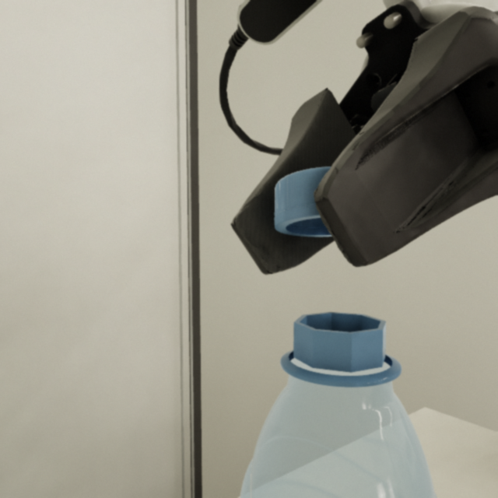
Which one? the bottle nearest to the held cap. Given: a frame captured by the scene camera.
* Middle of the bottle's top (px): (340, 321)
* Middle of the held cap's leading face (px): (329, 226)
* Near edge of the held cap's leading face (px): (327, 214)
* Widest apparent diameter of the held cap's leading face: 111 px
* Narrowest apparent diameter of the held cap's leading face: 23 px
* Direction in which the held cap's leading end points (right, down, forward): [0.01, 0.99, -0.16]
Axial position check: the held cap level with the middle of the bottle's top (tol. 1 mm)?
No
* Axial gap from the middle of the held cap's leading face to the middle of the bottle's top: 25.8 mm
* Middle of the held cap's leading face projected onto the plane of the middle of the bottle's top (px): (328, 315)
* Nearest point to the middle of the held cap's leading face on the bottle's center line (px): (341, 227)
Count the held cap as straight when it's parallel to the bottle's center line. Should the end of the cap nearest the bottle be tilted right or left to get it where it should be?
left
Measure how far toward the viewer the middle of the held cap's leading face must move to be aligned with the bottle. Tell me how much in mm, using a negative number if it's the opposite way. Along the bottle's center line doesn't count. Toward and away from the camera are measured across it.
7.1
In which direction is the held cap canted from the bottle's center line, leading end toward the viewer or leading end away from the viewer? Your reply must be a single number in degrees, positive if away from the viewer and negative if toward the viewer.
-14
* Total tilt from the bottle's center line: 14°
